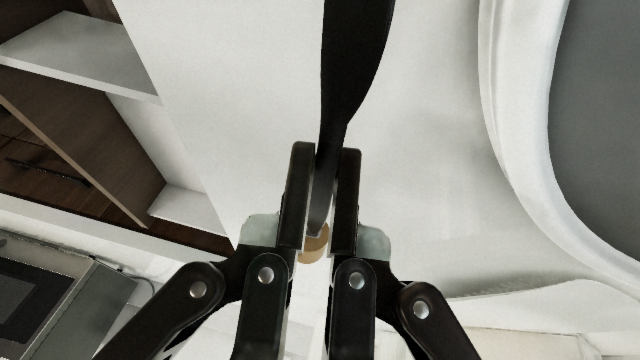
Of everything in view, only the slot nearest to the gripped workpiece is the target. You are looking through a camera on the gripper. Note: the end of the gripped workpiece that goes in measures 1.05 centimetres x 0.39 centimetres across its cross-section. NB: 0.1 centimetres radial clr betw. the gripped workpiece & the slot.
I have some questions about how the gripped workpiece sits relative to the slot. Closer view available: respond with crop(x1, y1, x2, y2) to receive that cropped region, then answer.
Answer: crop(250, 170, 350, 270)
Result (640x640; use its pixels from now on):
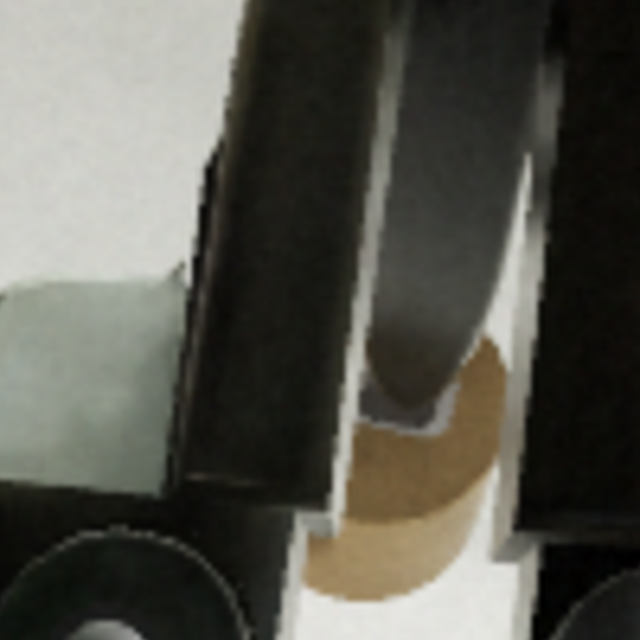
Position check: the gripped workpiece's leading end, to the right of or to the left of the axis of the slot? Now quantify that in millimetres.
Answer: 3 mm right
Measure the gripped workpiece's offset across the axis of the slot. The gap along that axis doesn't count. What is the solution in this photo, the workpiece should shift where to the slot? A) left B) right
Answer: A
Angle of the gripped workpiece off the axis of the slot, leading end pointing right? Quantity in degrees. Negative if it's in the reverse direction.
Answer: +1
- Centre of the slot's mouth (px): (378, 393)
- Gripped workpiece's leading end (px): (406, 394)
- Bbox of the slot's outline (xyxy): [318, 353, 443, 428]
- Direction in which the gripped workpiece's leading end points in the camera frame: [-0.08, 0.55, 0.83]
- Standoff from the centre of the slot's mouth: 2 mm
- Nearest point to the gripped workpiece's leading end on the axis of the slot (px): (379, 387)
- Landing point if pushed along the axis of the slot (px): (405, 400)
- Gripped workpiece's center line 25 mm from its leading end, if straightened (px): (428, 283)
